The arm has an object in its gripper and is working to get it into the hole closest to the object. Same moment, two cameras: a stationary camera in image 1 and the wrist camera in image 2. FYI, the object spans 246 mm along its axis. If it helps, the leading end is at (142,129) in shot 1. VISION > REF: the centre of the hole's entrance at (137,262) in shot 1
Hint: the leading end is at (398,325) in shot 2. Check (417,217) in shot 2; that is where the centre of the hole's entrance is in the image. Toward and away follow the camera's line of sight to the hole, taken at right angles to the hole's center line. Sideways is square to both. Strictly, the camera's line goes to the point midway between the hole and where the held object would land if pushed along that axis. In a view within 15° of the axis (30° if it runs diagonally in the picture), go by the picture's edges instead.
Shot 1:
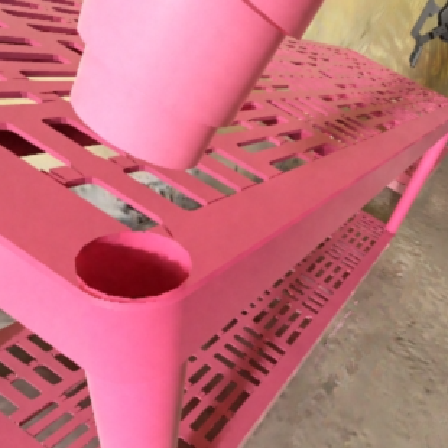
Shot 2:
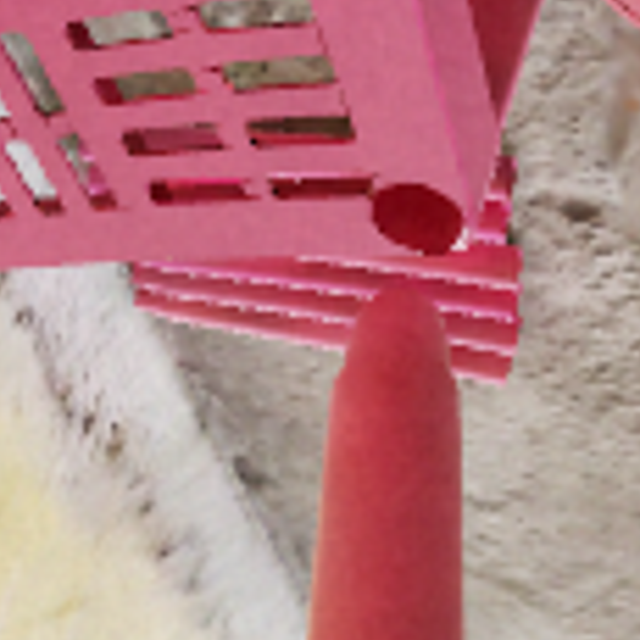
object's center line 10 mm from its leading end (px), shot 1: (168,70)
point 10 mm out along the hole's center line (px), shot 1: (136,224)
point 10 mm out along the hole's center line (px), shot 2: (406,249)
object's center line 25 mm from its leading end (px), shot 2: (395,400)
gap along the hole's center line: 30.8 mm
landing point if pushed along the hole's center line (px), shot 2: (433,222)
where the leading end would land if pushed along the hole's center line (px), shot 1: (143,273)

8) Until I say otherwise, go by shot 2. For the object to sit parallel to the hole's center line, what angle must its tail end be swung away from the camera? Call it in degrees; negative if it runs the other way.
18

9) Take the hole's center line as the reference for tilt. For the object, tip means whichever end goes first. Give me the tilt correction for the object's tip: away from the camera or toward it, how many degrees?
Toward the camera, 18°

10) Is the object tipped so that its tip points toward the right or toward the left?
Its tip points toward the left.

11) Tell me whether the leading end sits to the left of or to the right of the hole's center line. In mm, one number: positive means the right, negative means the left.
3.6

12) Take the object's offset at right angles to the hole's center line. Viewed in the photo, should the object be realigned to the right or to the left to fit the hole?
Left

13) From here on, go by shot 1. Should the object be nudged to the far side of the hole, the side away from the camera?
Yes

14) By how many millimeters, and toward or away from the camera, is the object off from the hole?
3.4 mm toward the camera.
